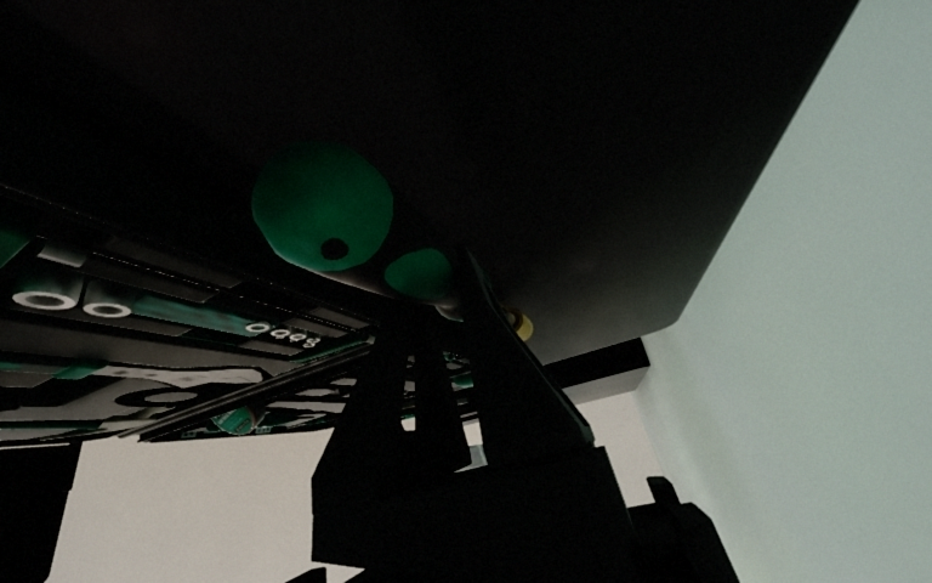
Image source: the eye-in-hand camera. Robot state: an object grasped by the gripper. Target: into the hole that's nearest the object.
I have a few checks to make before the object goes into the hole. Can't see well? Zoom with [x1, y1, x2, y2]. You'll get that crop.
[460, 250, 590, 380]
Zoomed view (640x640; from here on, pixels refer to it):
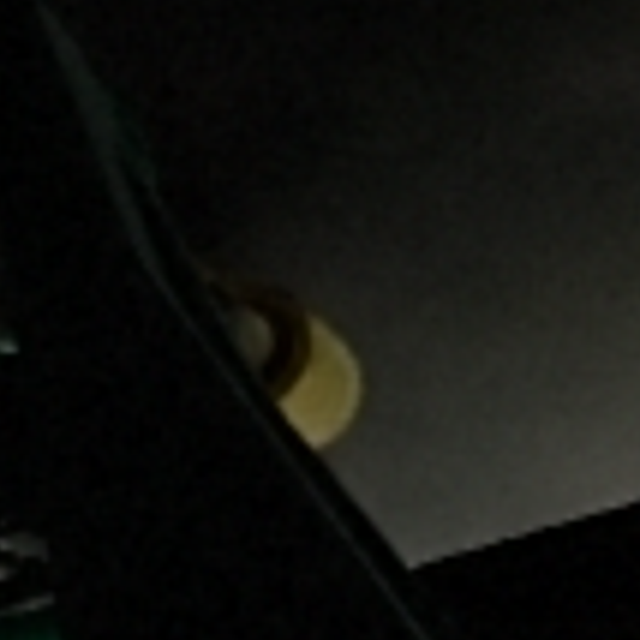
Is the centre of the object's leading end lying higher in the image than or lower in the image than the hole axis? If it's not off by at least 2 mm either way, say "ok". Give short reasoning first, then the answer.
Leading end at [240, 342], hole at [245, 345]
Gap along the axis ≈ 6.9 mm
Pushed straight in, it lands at [253, 352]
Its miss has a component of 7.7 px toward the bottom of the picture
Scale that way ≈ 6.32 px/mm
Offset = 7.7 / 6.32 = 1.2 mm
=> ok
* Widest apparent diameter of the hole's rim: 80 px
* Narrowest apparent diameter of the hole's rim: 75 px
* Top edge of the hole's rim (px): [244, 306]
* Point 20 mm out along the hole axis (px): [206, 314]
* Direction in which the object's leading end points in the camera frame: [0.32, 0.20, 0.93]
